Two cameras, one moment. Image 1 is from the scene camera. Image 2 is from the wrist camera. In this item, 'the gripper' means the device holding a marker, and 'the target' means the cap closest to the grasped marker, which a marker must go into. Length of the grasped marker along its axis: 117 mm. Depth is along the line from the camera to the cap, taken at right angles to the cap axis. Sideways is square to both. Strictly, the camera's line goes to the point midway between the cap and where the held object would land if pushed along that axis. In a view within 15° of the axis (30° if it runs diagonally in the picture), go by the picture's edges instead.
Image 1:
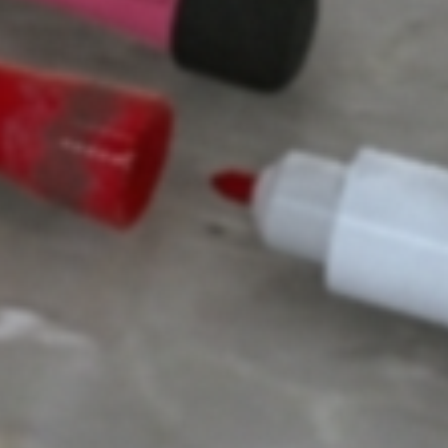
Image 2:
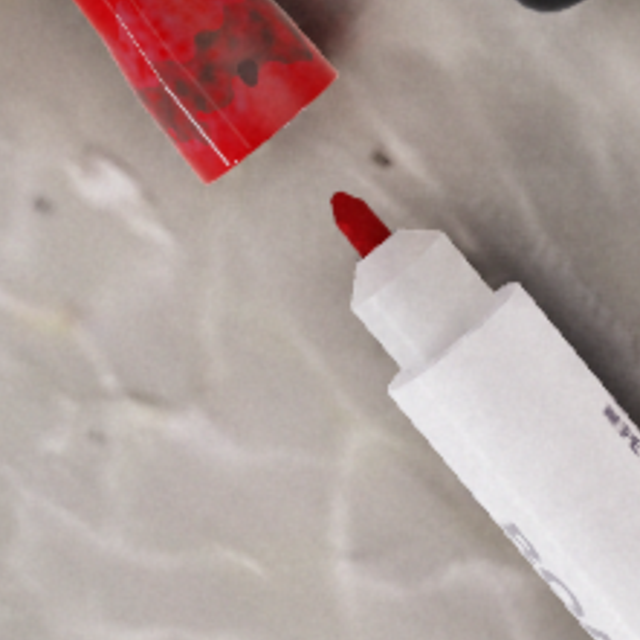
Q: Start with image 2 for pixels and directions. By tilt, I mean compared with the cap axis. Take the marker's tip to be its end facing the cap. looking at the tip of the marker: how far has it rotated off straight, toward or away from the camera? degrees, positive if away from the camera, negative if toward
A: +2°
